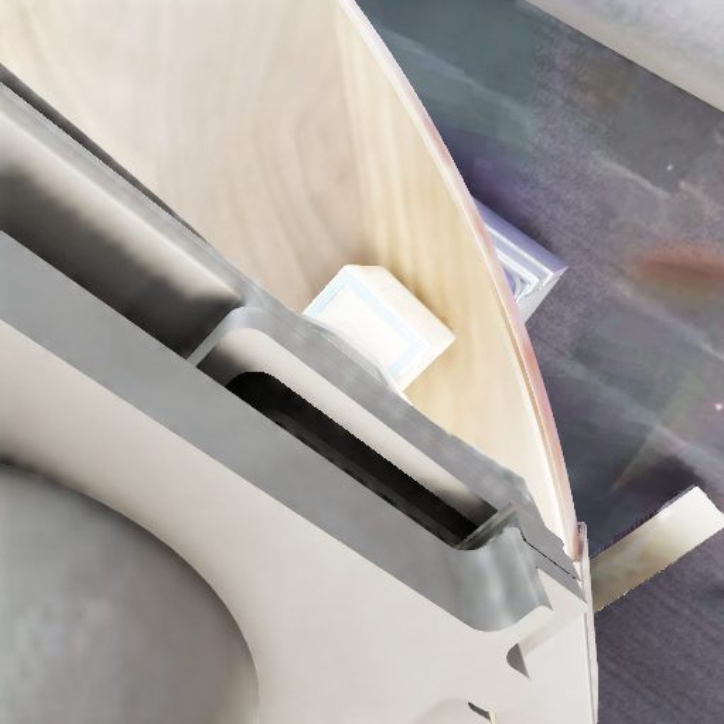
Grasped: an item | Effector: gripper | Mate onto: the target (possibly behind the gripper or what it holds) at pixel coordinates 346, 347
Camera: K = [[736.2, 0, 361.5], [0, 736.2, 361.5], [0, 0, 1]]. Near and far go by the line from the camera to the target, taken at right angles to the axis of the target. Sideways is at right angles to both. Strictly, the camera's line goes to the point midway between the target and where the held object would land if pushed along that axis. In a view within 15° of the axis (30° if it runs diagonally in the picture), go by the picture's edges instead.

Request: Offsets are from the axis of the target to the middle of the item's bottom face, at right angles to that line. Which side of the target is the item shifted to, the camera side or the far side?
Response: The far side, 6.3 mm.
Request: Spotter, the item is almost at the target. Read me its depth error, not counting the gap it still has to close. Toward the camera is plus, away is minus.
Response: -6.3 mm
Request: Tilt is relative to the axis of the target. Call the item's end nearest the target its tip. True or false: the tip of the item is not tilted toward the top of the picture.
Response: True
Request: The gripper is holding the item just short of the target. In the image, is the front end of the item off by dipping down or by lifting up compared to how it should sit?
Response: down
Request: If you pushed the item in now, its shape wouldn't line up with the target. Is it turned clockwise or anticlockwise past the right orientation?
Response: It's turned clockwise past it.
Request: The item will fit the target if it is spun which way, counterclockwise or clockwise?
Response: counterclockwise
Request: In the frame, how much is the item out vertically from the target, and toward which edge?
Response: 12.0 mm, toward the bottom edge
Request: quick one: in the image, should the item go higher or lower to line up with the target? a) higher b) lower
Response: a
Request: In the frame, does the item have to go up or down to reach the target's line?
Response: It has to go up in the frame.
